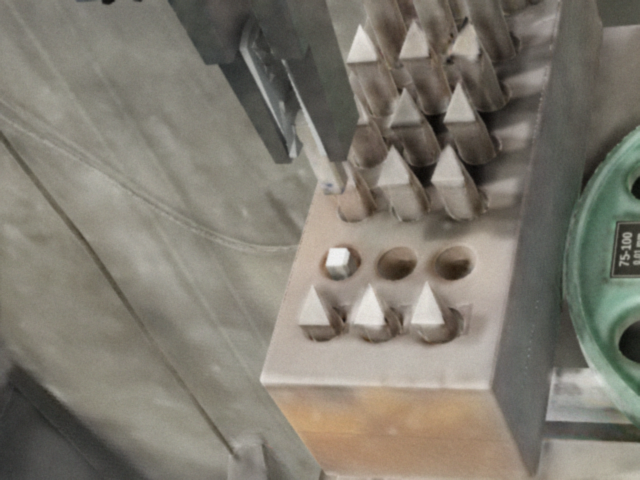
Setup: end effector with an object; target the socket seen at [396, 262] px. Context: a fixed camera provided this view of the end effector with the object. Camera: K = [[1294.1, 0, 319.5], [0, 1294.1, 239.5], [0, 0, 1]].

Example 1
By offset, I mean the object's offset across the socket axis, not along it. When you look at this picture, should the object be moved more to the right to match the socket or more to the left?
right

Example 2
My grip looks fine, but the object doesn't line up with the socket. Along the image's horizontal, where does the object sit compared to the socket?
To the left of it.

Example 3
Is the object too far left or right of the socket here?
left

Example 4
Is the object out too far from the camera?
Yes
